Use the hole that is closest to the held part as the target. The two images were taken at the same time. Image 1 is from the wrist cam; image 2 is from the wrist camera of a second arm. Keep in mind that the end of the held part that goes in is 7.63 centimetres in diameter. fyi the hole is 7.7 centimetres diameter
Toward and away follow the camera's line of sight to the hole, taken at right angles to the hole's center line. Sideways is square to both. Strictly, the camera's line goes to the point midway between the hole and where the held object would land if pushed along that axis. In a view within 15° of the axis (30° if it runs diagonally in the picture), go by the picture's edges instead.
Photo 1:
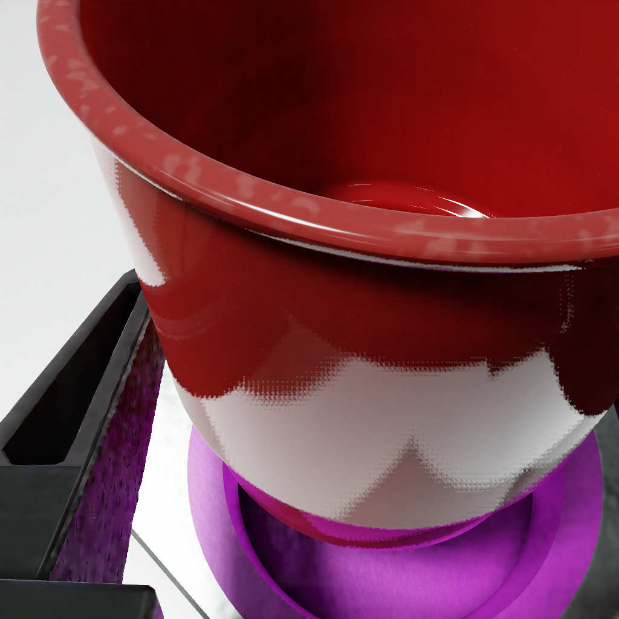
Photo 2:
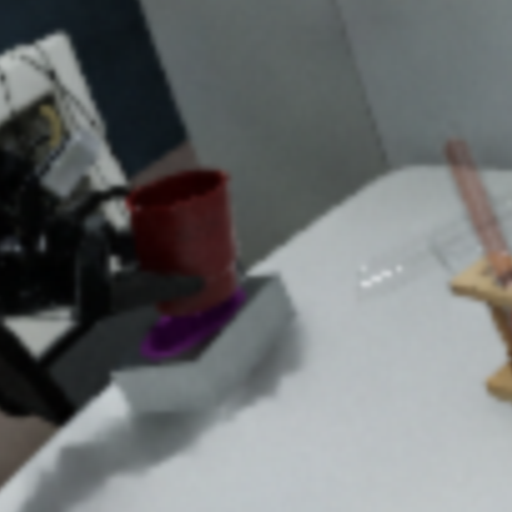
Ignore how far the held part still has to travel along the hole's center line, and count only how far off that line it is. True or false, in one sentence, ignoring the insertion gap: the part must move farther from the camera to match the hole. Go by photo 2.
False, it must not move farther from the camera.
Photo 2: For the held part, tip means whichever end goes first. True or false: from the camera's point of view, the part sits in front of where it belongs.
False
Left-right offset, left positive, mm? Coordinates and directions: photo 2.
-11.7 mm
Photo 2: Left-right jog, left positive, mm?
11.7 mm
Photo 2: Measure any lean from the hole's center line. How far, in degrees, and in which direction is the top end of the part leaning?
13.4° to the right
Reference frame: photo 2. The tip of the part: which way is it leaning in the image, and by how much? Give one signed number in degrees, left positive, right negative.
13.4°
